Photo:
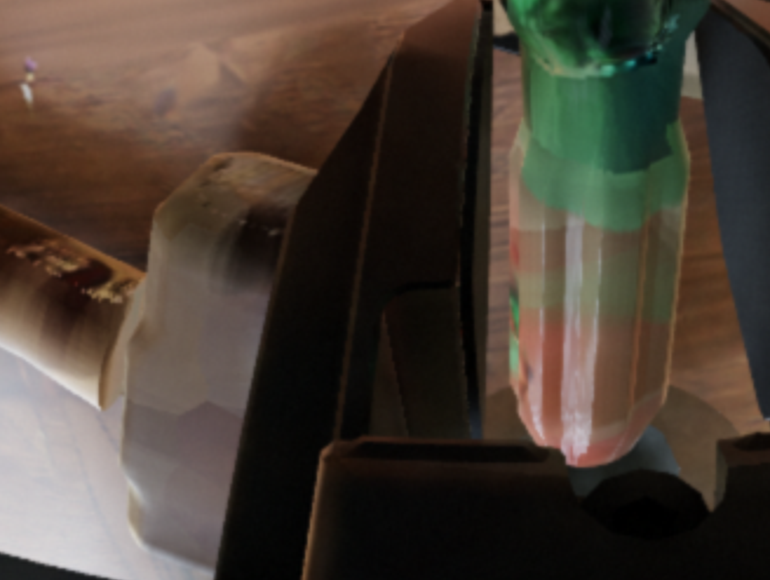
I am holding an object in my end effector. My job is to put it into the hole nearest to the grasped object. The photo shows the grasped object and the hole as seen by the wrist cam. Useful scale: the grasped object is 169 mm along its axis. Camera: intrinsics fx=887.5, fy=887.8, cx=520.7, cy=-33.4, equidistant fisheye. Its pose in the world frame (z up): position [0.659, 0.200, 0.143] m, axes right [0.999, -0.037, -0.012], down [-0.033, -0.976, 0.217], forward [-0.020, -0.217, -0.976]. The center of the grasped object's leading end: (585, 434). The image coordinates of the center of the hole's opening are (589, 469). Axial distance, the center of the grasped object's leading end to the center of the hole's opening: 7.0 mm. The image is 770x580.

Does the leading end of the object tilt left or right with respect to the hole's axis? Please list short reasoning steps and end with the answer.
Leading end at (585, 434)
50 mm back along its center line: (603, 136)
If it were straight, that would be at (581, 134)
The difference has a component of 21.7 px right
At about 8.08 px/mm, that's 21.7 / 8.08 = 2.7 mm
Its back end leans asin(2.7 / 50) = 3° that way, so its leading end points left
Final answer: Left
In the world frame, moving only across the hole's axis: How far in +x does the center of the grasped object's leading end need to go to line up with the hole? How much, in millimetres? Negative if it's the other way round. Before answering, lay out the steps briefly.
Move right ≈ 0.5 mm, along [1.00, 0.00, 0.05]
Move away from the camera ≈ -0.5 mm, along [0.05, 0.00, -1.00]
x: 0.5 × 1.0 + -0.5 × 0.05 = 0.5 mm
Final answer: 0.5
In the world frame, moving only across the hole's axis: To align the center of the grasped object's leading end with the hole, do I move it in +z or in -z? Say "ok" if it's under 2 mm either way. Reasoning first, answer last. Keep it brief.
Move right ≈ 0.5 mm, along [1.00, 0.00, 0.05]
Move away from the camera ≈ -0.5 mm, along [0.05, 0.00, -1.00]
z: 0.5 × 0.05 + -0.5 × -1.0 = 0.5 mm
Final answer: ok
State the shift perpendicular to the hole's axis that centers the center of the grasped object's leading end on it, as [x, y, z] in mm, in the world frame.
[0.5, 0.0, 0.6]
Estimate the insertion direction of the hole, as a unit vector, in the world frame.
[0.00, -1.00, 0.00]
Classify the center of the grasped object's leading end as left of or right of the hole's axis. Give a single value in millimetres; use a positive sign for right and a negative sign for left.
-0.5
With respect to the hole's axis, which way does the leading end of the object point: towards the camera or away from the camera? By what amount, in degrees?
0°
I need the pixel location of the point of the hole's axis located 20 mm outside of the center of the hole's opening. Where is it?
(588, 372)
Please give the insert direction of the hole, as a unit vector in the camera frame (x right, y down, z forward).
[0.04, 0.98, 0.22]
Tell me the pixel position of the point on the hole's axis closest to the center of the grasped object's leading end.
(589, 437)
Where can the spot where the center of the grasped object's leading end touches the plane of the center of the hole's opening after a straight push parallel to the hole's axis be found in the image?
(585, 466)
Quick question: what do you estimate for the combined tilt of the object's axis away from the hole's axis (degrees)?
3
